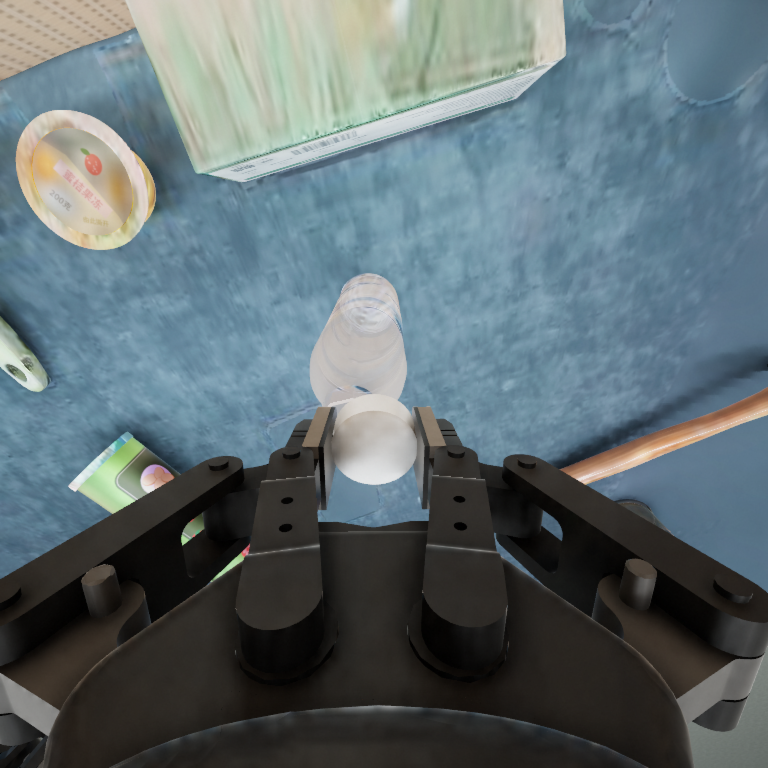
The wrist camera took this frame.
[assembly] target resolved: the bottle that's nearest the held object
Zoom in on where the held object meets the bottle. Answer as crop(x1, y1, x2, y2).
crop(270, 340, 460, 530)
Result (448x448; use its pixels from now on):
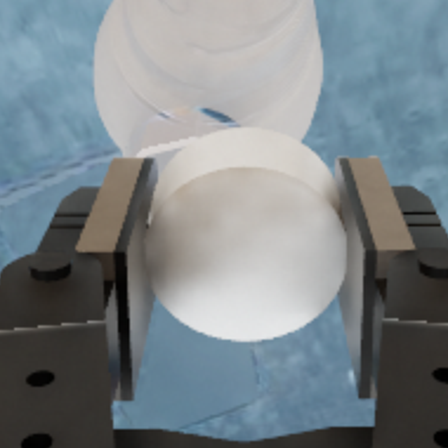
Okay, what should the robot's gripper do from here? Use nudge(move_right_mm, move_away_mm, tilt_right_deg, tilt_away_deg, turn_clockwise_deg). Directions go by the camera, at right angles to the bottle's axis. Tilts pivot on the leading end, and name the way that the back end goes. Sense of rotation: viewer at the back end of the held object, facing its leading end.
nudge(-10.1, 6.9, -1, 0, 0)
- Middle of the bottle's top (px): (187, 200)
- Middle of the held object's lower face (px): (246, 212)
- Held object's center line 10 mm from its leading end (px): (246, 246)
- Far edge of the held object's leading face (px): (236, 291)
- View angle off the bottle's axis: 30°
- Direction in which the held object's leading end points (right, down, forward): [-0.02, -0.40, 0.91]
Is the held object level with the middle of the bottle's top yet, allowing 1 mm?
No
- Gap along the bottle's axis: 14.1 mm
